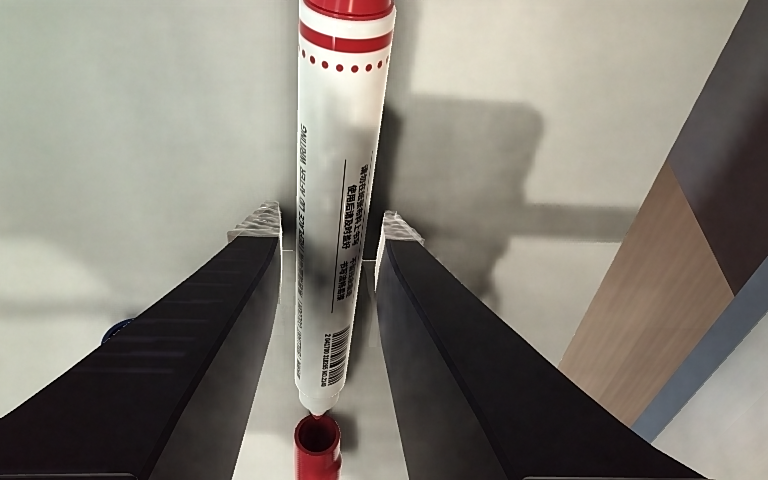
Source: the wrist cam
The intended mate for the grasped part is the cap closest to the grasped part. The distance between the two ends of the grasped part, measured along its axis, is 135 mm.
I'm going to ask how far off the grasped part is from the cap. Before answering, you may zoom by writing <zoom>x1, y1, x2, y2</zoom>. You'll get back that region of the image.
<zoom>250, 340, 390, 480</zoom>
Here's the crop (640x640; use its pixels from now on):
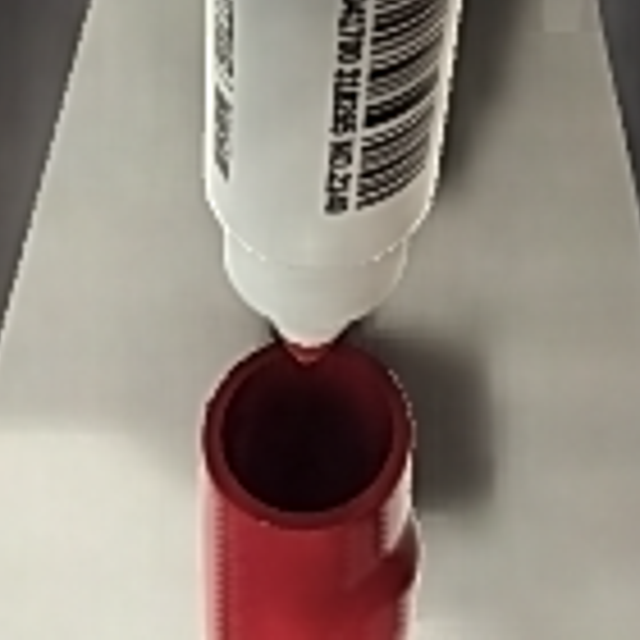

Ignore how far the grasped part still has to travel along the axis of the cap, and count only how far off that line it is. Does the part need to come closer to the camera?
Yes.

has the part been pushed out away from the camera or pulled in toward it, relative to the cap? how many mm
pushed out away from the camera, 2 mm
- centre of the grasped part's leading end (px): (307, 354)
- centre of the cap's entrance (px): (307, 430)
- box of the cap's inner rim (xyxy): [221, 352, 393, 512]
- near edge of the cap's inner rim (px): (303, 513)
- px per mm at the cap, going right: 14.2
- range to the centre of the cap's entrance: 19.1 cm
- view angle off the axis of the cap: 27°
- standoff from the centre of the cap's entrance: 7 mm
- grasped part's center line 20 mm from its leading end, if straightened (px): (315, 196)
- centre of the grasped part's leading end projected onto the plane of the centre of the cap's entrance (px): (305, 401)
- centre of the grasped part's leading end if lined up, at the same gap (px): (310, 383)
